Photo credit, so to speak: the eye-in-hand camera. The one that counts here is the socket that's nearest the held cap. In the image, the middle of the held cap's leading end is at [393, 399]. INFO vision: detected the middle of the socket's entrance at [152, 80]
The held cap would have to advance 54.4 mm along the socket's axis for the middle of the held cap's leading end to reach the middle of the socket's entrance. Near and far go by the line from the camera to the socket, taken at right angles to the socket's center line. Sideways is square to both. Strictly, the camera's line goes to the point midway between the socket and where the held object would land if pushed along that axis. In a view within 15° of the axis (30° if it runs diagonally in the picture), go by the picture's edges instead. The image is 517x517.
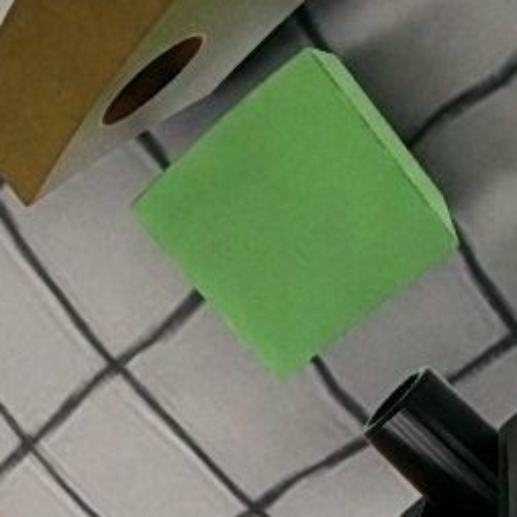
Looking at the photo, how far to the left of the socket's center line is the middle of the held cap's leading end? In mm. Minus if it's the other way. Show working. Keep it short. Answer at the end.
Leading end at [393, 399], socket at [152, 80]
Gap along the axis ≈ 54.4 mm
Pushed straight in, it lands at [124, 94]
Its miss has a component of 30.3 px to the left
Scale that way ≈ 7.91 px/mm
Offset = 30.3 / 7.91 = 3.8 mm
Answer: 3.8
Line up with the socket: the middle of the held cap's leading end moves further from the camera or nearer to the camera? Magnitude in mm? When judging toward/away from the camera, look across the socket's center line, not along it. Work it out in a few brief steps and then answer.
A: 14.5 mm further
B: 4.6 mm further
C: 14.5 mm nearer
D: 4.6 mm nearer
Leading end at [393, 399], socket at [152, 80]
Gap along the axis ≈ 54.4 mm
Pushed straight in, it lands at [124, 94]
Its miss has a component of 8.0 px nearer to the camera
Scale that way ≈ 1.75 px/mm
Offset = 8.0 / 1.75 = 4.6 mm
Answer: B
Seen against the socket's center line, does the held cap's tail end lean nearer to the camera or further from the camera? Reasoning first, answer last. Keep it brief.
If it were straight, the held cap would be seen about 111° from end-on
It's seen about 97° from end-on
Its tail end leans 111 - 97 = 14° nearer to the camera, so its leading end points further from the camera
Answer: Nearer
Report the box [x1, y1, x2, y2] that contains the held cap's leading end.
[359, 363, 427, 435]
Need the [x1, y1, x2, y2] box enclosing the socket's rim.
[102, 36, 202, 125]
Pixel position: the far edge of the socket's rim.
[159, 91]
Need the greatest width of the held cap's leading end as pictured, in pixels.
98
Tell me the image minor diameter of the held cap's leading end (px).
12
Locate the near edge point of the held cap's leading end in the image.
[396, 404]
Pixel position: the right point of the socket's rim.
[202, 39]
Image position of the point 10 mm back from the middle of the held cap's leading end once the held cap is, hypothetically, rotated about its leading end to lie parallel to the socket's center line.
[438, 445]
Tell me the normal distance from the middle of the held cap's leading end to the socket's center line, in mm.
6.0
